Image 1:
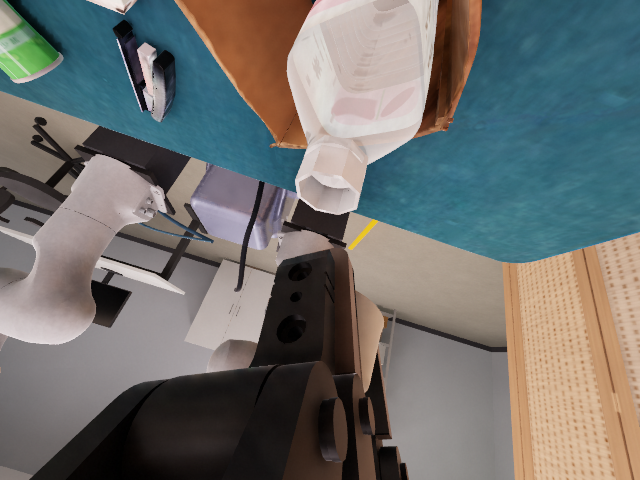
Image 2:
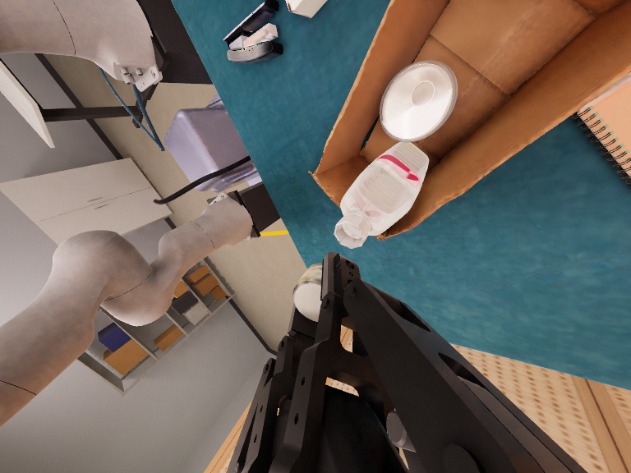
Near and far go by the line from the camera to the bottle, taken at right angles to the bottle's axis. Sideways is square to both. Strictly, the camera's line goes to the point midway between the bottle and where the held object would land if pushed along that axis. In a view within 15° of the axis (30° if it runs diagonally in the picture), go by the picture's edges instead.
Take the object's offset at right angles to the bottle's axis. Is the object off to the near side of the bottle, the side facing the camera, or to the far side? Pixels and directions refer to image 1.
far

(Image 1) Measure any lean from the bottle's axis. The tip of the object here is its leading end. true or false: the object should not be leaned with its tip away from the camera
true

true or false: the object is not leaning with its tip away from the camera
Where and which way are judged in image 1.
false

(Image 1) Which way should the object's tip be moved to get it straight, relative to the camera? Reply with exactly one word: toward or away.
toward

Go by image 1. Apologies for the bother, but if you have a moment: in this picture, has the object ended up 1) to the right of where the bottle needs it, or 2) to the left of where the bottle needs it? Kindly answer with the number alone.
1

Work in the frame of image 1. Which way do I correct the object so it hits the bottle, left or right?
left

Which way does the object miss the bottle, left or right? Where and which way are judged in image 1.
right

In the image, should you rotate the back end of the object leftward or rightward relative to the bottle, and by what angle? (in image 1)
Rightward, 7.6°

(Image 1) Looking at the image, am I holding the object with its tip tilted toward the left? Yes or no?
No

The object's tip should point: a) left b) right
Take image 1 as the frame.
a
